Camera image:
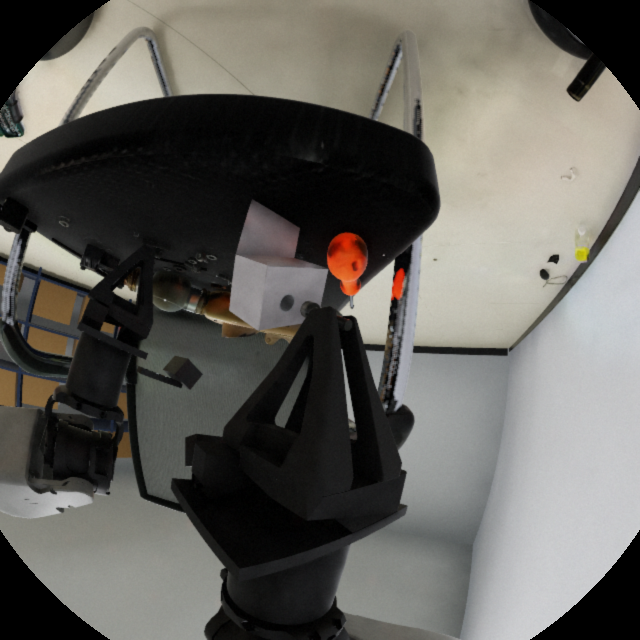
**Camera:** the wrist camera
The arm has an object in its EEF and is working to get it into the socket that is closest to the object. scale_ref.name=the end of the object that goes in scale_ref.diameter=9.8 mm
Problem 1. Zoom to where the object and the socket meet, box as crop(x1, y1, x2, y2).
crop(260, 250, 370, 360)
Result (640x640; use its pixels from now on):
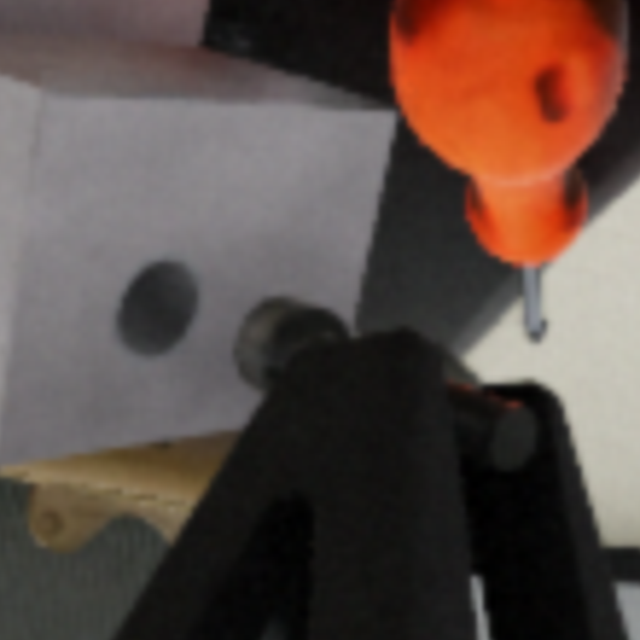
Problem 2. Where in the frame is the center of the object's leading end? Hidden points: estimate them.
(272, 342)
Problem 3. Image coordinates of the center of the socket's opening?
(158, 309)
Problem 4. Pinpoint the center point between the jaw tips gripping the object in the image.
(429, 361)
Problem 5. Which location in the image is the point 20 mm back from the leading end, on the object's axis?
(409, 396)
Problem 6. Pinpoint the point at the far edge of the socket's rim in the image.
(191, 324)
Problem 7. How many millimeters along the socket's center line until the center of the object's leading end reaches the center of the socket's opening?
12 mm
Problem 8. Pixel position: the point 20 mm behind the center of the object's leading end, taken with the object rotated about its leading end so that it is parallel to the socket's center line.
(429, 418)
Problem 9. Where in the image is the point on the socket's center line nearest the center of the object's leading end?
(240, 349)
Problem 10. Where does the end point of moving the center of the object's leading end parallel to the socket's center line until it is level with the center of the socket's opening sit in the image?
(189, 303)
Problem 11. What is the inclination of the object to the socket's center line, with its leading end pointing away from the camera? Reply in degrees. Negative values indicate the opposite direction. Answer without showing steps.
11
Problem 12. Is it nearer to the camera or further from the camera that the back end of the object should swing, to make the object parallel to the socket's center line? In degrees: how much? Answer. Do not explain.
11 deg further
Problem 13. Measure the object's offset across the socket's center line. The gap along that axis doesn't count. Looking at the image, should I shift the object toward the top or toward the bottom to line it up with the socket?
Shift it toward the bottom of the image.
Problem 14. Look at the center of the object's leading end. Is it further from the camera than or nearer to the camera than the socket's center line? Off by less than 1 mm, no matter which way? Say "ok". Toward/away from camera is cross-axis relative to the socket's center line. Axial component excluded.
further
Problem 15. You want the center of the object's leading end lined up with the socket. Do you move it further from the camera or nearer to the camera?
nearer
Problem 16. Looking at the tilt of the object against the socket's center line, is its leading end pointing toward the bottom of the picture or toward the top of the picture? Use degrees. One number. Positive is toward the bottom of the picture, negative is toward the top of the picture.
3
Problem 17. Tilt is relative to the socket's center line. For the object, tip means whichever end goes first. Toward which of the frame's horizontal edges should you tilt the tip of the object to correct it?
Toward the top edge
